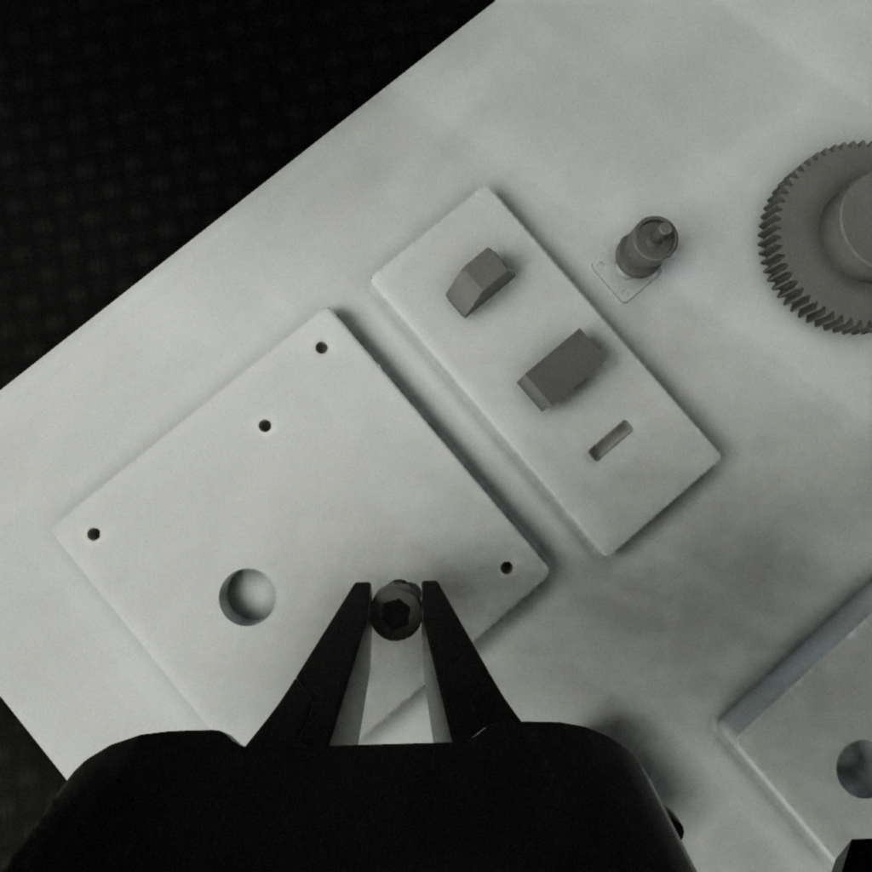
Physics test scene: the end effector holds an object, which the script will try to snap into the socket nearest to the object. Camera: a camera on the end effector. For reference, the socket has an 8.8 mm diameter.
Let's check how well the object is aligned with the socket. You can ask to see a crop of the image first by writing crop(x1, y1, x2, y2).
crop(360, 540, 460, 640)
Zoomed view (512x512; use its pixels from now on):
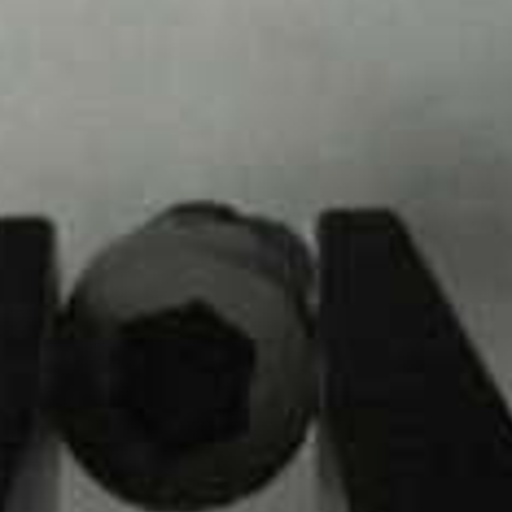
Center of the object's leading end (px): [198, 272]
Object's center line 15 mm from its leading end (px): [191, 325]
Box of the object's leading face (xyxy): [124, 199, 271, 346]
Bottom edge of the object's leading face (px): [197, 347]
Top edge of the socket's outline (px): [247, 215]
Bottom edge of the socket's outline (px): [246, 365]
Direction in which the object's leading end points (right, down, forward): [-0.04, 0.08, 1.00]
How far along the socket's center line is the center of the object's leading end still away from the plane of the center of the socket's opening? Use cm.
Hard to tell when looking along the axis: probably 0 to 1.8 cm. A look from the side would settle it.
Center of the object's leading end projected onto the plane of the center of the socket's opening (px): [205, 238]
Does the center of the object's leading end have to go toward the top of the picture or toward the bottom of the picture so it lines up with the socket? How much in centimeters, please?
0.3 cm down
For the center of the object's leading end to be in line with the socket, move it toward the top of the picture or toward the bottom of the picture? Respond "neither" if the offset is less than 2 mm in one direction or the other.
Down
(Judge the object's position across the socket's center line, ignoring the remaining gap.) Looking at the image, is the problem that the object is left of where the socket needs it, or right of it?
It's left of it.
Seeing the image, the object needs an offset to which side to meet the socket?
The right
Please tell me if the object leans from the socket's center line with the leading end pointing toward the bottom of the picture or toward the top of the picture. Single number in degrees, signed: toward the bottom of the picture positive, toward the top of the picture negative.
1
